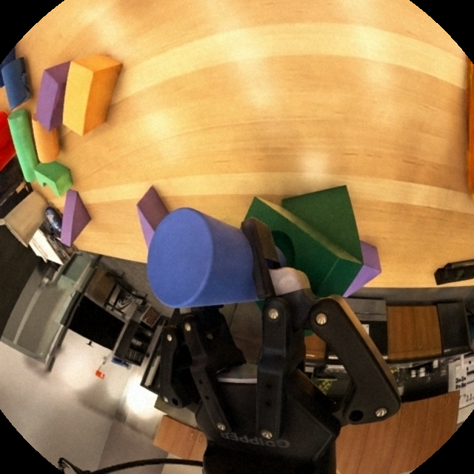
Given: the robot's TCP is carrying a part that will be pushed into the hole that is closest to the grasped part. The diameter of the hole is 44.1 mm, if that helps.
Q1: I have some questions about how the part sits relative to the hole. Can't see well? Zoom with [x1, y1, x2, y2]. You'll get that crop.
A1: [120, 170, 320, 370]
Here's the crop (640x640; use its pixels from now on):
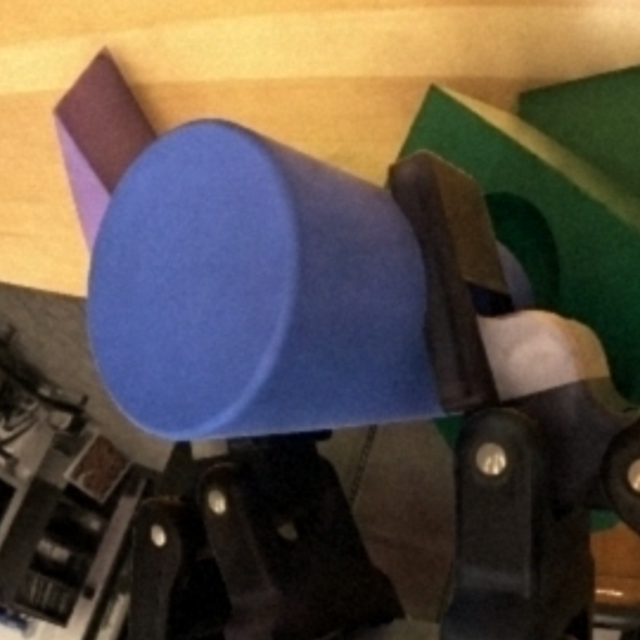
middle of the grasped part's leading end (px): (449, 320)
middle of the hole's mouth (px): (486, 289)
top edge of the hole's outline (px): (501, 191)
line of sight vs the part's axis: 26.3°
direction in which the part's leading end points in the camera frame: [0.54, 0.22, 0.81]
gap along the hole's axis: 0.89 cm
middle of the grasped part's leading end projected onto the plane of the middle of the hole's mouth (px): (481, 324)
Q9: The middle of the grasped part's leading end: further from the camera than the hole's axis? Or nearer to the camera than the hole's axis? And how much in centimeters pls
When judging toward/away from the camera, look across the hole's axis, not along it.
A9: nearer, 0.03 cm
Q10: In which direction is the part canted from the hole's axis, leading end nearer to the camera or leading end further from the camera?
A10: further
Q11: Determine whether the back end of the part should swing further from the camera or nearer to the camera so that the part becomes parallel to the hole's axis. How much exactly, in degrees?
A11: further, 25.4°
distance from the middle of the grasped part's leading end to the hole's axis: 0.79 cm
